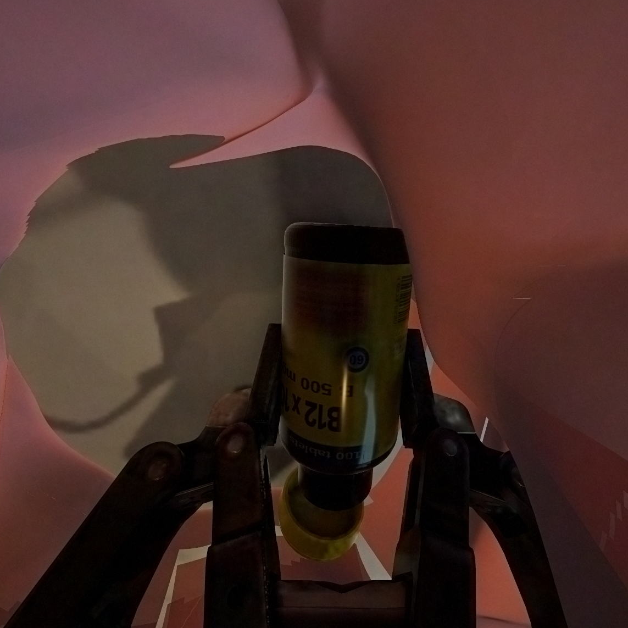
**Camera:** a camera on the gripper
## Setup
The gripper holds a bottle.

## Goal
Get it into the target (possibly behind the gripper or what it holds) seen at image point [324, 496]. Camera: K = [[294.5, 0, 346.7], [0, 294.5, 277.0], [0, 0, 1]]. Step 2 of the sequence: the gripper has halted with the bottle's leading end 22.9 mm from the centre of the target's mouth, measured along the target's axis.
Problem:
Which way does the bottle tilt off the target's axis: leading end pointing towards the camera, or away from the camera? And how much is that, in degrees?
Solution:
1° towards
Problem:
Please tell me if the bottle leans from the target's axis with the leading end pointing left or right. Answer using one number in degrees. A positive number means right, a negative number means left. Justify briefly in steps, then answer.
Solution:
Leading end at (335, 476)
50 mm back along its center line: (342, 365)
If it were straight, that would be at (370, 374)
The difference has a component of 29.6 px left
At about 2.56 px/mm, that's 29.6 / 2.56 = 11.6 mm
Its rear end leans asin(11.6 / 50) = 13° that way, so its leading end points right
=> 13
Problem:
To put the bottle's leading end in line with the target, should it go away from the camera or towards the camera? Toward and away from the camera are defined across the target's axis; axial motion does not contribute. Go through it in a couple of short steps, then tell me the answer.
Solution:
Leading end at (335, 476), target at (324, 496)
Gap along the axis ≈ 22.9 mm
Pushed straight in, it lands at (321, 517)
Its miss has a component of 20.7 px towards the camera
Scale that way ≈ 2.08 px/mm
Offset = 20.7 / 2.08 = 10.0 mm
=> Away
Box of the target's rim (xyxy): [287, 464, 359, 536]
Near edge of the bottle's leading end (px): (324, 509)
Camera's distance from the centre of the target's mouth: 17.4 cm
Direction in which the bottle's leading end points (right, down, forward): [-0.06, 0.99, 0.15]
